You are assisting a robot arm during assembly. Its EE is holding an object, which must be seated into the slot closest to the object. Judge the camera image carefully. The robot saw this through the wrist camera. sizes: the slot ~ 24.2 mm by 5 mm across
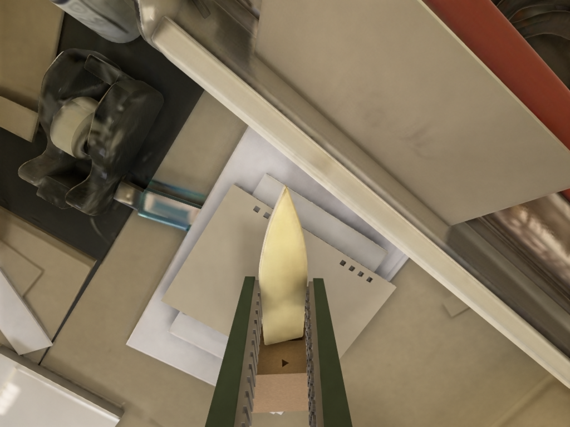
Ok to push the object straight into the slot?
Not yet. Tilt the object's rear end 4 degrees away from the camera, pivoting on its leading end. Twist it 12 degrees clockwise, as seen from its rear end. Shift the object 2 mm away from the camera. Then push it straight in.
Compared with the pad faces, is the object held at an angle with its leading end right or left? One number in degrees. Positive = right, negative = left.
0
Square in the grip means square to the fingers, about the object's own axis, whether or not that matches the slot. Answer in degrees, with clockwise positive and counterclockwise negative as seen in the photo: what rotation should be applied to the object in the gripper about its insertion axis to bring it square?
+15°
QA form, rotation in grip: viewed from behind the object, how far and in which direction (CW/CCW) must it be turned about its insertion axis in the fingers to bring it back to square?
15° CW
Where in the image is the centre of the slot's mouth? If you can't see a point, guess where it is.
(283, 337)
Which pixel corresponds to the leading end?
(283, 338)
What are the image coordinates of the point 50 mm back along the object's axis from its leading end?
(283, 279)
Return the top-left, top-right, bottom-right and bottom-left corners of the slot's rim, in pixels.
(262, 333), (303, 332), (304, 340), (262, 341)
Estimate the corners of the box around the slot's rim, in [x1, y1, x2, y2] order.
[262, 332, 304, 341]
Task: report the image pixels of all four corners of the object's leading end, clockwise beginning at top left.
(263, 340), (301, 331), (303, 337), (264, 346)
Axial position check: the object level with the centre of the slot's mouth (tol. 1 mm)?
yes
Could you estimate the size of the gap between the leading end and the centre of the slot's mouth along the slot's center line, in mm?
1 mm
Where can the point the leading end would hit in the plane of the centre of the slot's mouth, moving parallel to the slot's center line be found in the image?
(283, 339)
